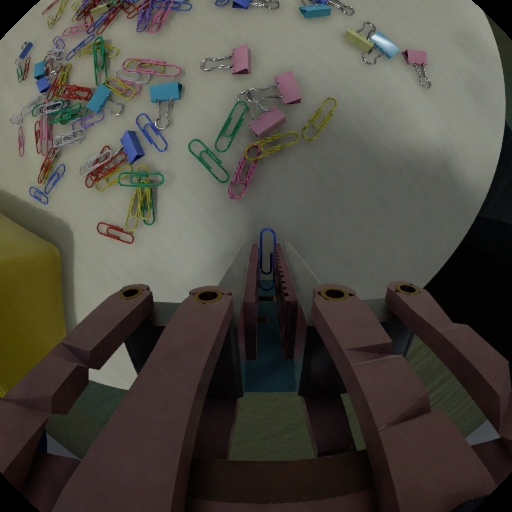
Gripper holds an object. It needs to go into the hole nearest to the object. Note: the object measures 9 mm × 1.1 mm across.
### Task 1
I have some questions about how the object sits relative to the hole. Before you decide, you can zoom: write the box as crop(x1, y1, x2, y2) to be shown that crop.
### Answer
crop(210, 210, 320, 320)
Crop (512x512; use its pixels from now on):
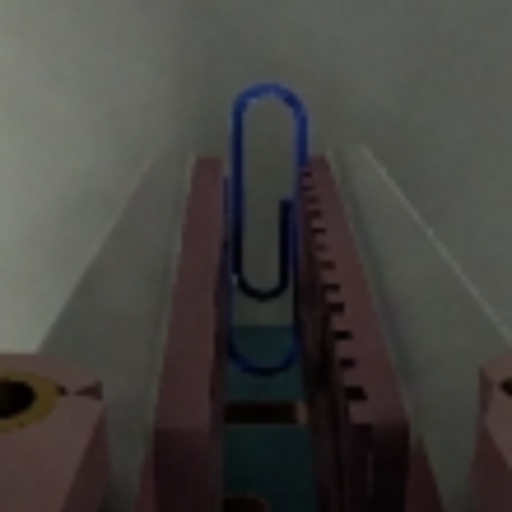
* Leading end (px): [262, 374]

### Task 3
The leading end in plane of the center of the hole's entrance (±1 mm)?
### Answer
No
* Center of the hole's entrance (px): [240, 412]
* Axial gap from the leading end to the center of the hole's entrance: 5 mm

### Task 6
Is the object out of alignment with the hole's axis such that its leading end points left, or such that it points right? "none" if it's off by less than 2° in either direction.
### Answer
none
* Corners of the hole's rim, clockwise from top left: [182, 401], [300, 401], [301, 423], [179, 422]

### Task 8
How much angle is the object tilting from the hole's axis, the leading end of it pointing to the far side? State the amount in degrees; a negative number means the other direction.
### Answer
10

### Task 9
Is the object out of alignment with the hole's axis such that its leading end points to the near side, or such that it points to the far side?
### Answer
Far side
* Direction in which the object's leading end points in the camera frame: [0.02, 0.90, 0.44]
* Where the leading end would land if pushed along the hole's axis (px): [261, 411]

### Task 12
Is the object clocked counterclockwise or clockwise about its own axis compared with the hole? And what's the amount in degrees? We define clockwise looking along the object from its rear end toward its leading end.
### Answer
Clockwise, 7°
